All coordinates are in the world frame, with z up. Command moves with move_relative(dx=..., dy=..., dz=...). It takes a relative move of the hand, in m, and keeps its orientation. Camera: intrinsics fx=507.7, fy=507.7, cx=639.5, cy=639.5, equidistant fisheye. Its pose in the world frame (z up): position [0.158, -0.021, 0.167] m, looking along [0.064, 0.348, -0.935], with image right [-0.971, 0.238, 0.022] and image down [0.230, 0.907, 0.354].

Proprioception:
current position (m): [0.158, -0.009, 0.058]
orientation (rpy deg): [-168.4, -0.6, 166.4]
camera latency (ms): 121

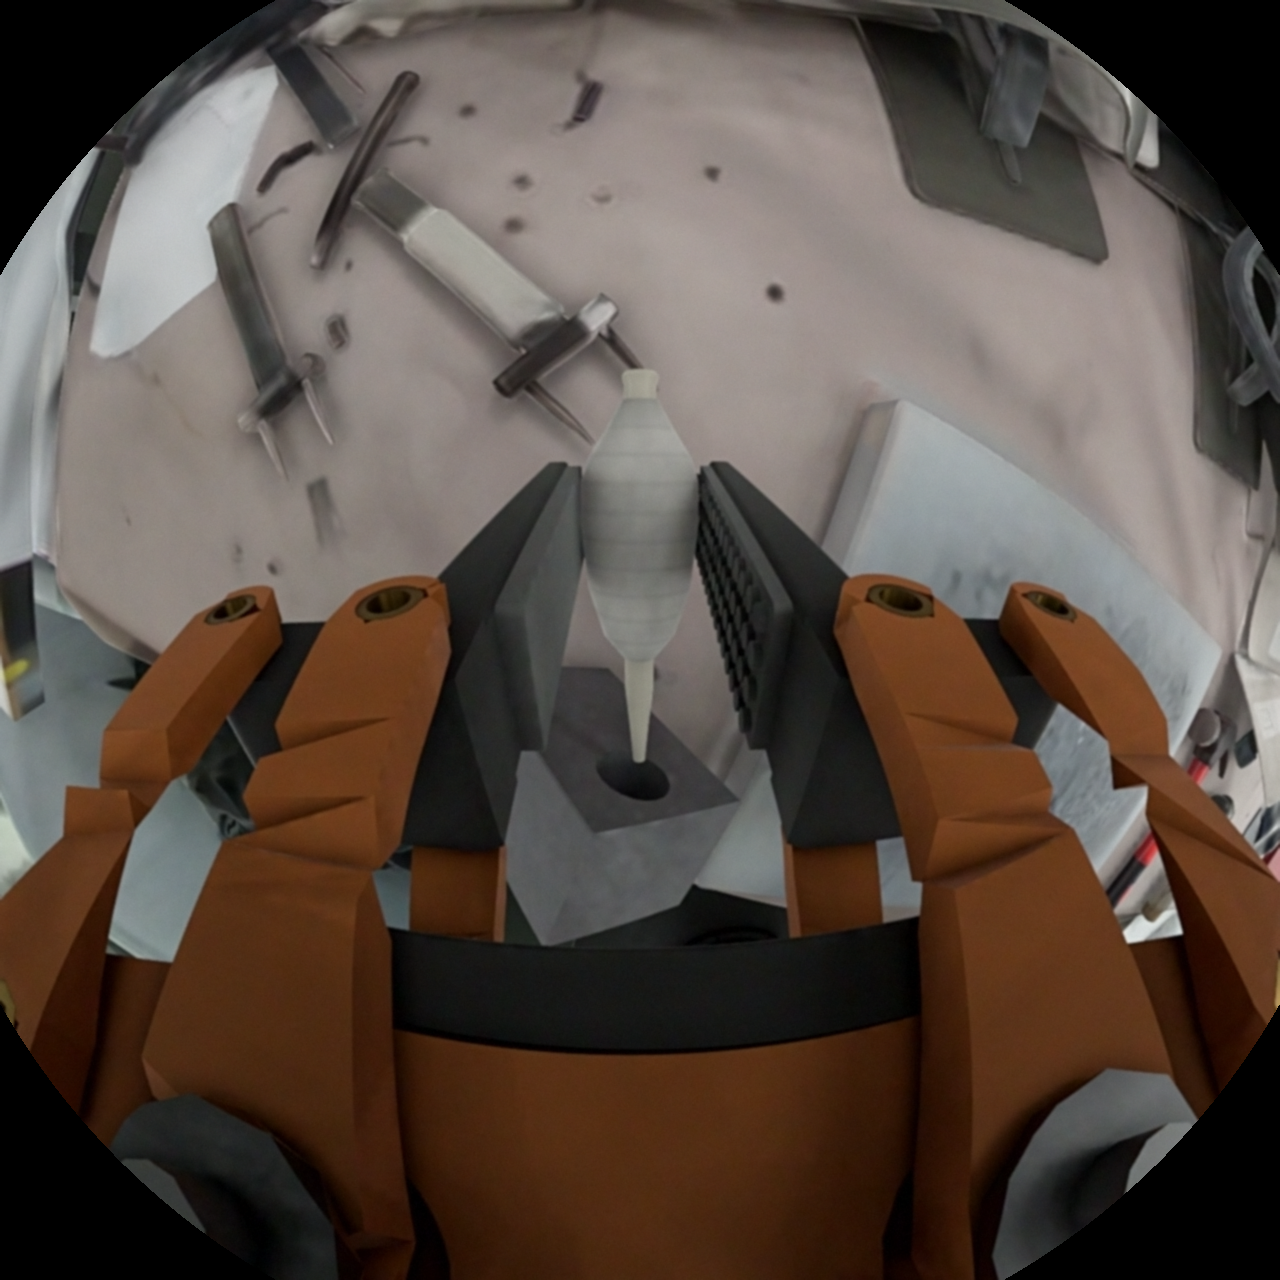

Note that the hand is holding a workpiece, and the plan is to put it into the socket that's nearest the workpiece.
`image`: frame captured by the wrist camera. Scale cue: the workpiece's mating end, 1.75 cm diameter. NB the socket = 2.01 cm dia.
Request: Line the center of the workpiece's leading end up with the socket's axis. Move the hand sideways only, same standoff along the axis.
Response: move_relative(dx=0.000, dy=0.000, dz=0.001)

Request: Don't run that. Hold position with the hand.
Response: move_relative(dx=0.000, dy=0.000, dz=0.000)
